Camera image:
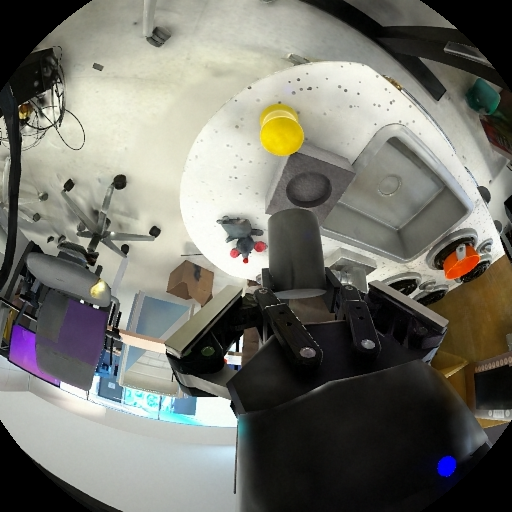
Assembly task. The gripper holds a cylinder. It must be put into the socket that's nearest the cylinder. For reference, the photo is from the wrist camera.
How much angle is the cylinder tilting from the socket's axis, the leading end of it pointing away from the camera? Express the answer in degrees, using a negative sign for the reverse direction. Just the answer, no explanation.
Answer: -14
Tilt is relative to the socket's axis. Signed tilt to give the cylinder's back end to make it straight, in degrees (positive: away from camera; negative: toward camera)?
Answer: -14°
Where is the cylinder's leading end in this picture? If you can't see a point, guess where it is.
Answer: [292, 221]
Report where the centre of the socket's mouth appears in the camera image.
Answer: [309, 190]
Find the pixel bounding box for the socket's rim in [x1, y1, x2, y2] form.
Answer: [286, 171, 332, 207]
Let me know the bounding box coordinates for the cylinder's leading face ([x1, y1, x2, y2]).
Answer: [267, 207, 318, 233]
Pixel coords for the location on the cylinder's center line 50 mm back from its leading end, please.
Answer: [297, 279]
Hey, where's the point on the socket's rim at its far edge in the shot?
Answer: [311, 207]
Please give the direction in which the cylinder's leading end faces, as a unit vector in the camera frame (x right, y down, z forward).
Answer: [-0.01, -0.94, 0.35]
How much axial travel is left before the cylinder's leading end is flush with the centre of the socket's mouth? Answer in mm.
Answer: 39.8 mm
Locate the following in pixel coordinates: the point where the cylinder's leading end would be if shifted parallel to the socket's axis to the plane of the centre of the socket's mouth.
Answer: [289, 192]
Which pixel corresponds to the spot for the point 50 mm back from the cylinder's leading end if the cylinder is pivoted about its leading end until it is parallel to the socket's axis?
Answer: [297, 273]
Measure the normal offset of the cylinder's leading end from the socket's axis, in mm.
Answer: 19.4 mm
